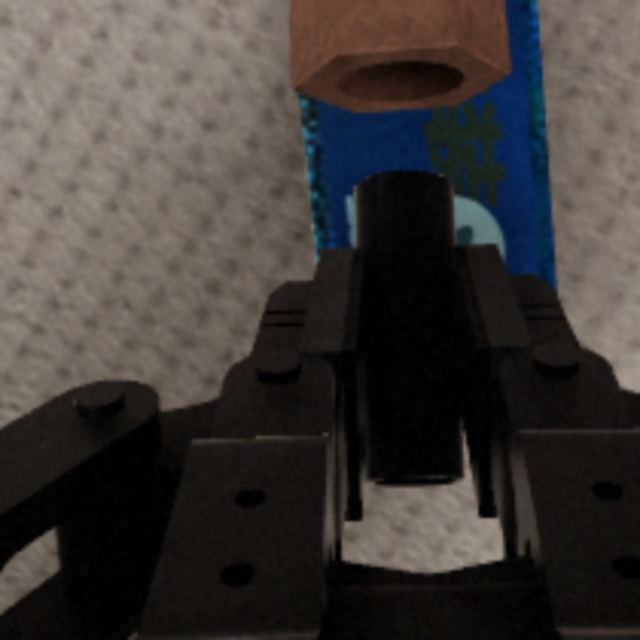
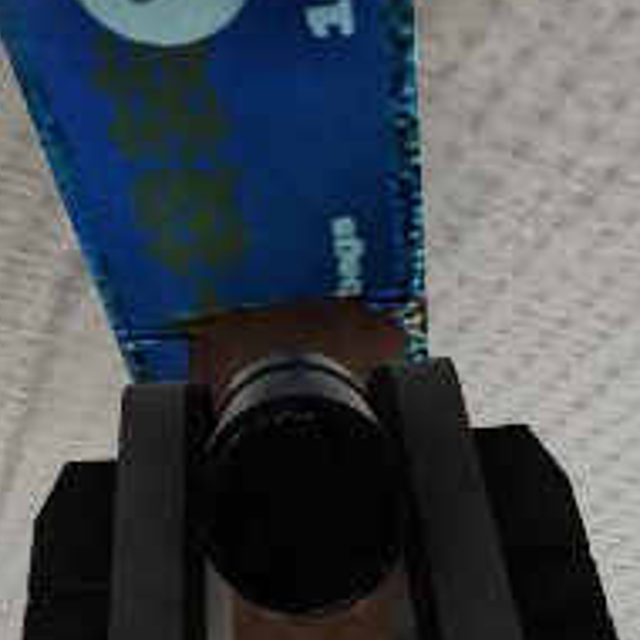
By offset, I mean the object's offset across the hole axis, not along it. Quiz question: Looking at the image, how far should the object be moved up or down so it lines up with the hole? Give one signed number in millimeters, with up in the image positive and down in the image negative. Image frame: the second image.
-11 mm

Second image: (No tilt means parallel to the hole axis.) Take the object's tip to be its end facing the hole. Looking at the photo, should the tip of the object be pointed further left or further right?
It should be pointed further right.

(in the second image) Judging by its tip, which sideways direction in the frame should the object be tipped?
Right

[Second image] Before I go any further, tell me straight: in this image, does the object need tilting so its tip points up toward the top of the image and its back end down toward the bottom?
No
